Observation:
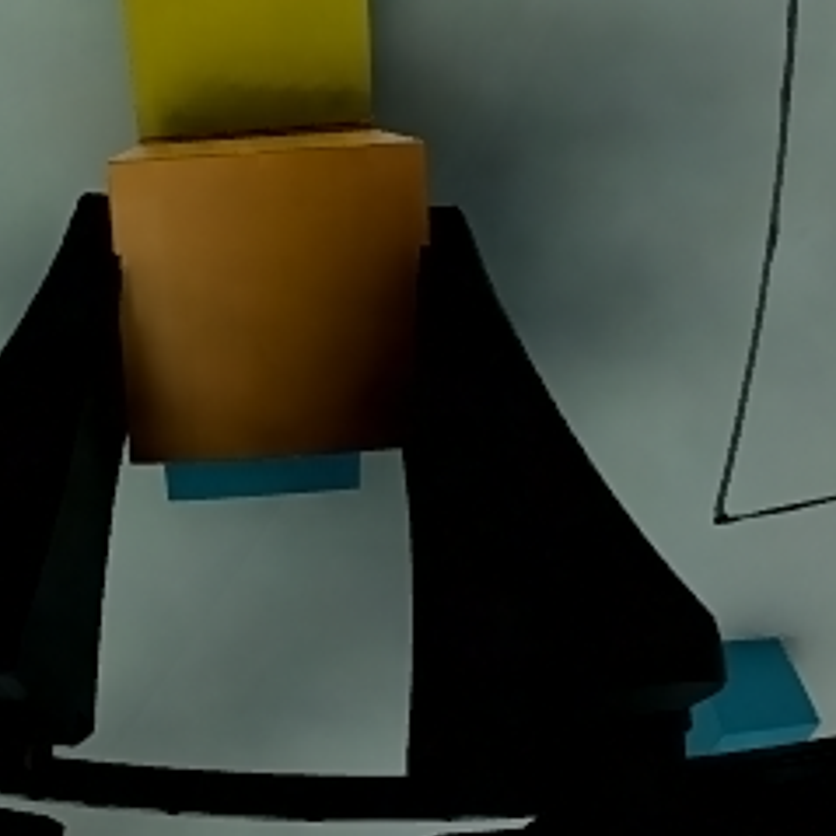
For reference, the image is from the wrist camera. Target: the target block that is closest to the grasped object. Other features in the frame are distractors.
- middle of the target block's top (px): x=262, y=237
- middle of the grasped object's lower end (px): x=264, y=259
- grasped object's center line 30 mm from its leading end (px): x=272, y=294
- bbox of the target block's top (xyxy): [136, 121, 376, 342]
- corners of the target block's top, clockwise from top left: x=136, y=140, x=373, y=121, x=376, y=325, x=160, y=342
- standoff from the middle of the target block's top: 12.8 mm
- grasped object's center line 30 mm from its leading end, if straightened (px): x=275, y=361
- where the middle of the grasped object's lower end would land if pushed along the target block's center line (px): x=260, y=224

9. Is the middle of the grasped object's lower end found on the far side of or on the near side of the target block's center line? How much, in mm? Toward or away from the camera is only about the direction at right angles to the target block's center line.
near side, 2.6 mm

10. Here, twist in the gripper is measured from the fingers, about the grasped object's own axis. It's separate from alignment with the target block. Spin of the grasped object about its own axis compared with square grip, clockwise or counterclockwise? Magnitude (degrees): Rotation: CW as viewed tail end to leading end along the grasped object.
counterclockwise, 5°

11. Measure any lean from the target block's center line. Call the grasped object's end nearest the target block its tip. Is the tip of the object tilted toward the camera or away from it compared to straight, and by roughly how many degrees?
Away from the camera, 19°

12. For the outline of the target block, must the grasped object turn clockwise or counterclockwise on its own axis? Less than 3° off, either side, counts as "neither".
neither
